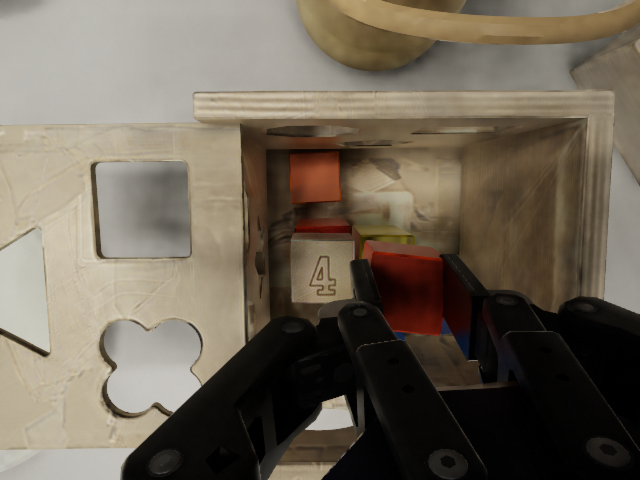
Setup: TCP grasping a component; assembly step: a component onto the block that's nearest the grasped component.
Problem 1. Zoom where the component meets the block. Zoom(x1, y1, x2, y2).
zoom(310, 210, 450, 350)
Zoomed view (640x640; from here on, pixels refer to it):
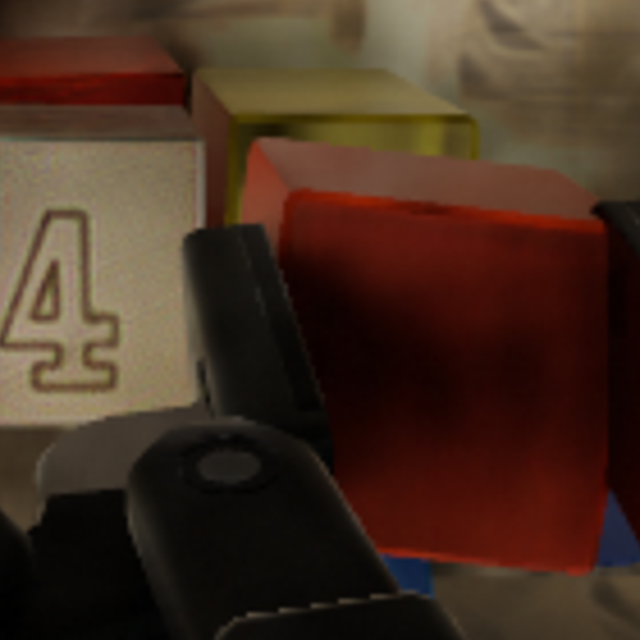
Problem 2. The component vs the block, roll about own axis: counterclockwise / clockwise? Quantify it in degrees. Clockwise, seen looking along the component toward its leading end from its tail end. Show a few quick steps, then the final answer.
Across its leading end, its midline runs from [230, 288] to [541, 322]
Matched to the block, that would run from [228, 303] to [543, 307]
So it's rolled about 6° clockwise
So: 6° clockwise
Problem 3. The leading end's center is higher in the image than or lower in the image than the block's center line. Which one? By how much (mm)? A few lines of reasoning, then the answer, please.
Leading end at [386, 305], block at [351, 239]
Gap along the axis ≈ 44.5 mm
Pushed straight on, it lands at [320, 224]
Its miss has a component of 14.1 px up in the image
Scale that way ≈ 8.84 px/mm
Offset = 14.1 / 8.84 = 1.6 mm
So: 1.6 mm higher
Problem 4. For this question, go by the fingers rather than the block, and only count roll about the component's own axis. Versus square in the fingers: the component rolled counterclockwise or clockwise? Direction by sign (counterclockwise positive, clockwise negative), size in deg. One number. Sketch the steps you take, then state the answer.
Across its leading end, its midline runs from [230, 288] to [541, 322]
Square in the fingers, that would run from [228, 315] to [543, 295]
So it's rolled about 10° clockwise
So: -10
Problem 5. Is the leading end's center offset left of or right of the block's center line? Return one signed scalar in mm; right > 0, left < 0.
-3.5
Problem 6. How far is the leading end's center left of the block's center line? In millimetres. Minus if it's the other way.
3.5
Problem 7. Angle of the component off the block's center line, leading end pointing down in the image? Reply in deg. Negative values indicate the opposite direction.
-2
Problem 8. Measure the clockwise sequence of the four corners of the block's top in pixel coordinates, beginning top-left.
[228, 112], [482, 114], [473, 364], [222, 361]
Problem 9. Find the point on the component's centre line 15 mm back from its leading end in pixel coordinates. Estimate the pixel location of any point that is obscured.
[415, 348]
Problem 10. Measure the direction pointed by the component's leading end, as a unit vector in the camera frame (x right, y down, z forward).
[-0.01, -0.16, 0.99]
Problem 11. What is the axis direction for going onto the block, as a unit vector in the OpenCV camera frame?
[-0.01, -0.12, 0.99]
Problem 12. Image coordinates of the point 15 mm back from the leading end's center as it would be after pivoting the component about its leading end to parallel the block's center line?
[415, 341]
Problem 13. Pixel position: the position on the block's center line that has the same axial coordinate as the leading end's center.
[424, 322]
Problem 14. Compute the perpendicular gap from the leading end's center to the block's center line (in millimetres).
3.9
